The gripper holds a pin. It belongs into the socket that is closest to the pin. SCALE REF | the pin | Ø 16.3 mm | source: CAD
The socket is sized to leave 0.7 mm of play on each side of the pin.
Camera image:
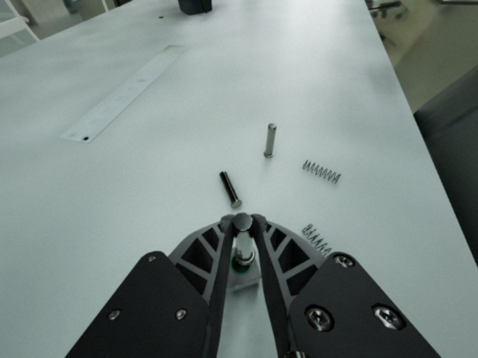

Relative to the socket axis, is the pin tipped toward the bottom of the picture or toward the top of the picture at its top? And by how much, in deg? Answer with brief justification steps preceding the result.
Lower end at (244, 254)
50 mm back along its center line: (243, 227)
If it were straight, that would be at (243, 232)
The difference has a component of 5.2 px toward the top of the picture
At about 1.69 px/mm, that's 5.2 / 1.69 = 3.1 mm
Its top leans asin(3.1 / 50) = 4° that way, so its lower end points toward the bottom of the picture
So: 4 degrees up
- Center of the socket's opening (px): (240, 262)
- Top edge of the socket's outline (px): (240, 252)
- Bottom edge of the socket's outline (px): (240, 273)
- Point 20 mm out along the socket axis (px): (240, 257)
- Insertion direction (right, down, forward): [0.04, 0.58, 0.81]

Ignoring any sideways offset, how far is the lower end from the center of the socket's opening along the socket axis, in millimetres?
Unclear from nearly end-on: probably 23 to 43 mm. A look from the side would settle it.
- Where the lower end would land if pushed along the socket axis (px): (245, 262)
